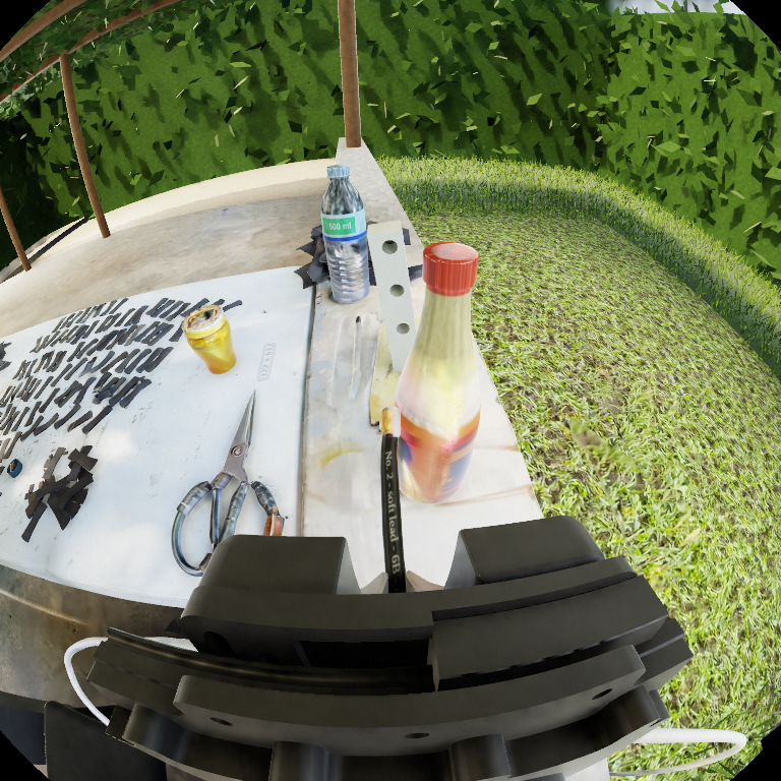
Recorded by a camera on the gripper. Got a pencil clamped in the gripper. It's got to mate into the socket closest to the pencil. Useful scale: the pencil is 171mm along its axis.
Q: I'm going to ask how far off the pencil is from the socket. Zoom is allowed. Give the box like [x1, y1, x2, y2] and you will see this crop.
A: [230, 250, 520, 540]
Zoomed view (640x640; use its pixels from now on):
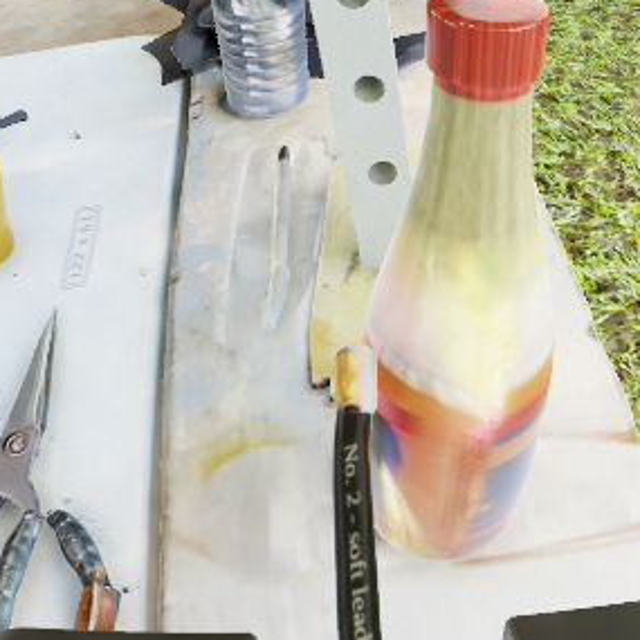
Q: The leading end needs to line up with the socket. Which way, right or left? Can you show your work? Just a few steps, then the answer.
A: Leading end at (355, 357), socket at (369, 89)
Gap along the axis ≈ 153.3 mm
Pushed straight in, it lands at (350, 89)
Its miss has a component of 18.9 px left
Scale that way ≈ 2.31 px/mm
Offset = 18.9 / 2.31 = 8.2 mm
Answer: right
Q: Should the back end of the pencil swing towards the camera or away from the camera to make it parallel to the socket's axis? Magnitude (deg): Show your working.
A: If it were straight, the pencil would be seen about 49° from end-on
It's seen about 45° from end-on
Its back end leans 49 - 45 = 4° towards the camera, so its leading end points away from the camera
Answer: away, 4°
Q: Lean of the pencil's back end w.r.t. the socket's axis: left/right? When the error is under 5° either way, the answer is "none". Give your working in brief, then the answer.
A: Leading end at (355, 357)
50 mm back along its center line: (362, 503)
If it were straight, that would be at (358, 510)
The difference has a component of 3.9 px right
At about 4.11 px/mm, that's 3.9 / 4.11 = 0.9 mm
Its back end leans asin(0.9 / 50) = 1° that way, so its leading end points left
Answer: none
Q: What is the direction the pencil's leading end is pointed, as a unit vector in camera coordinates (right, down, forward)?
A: [-0.03, -0.67, 0.74]
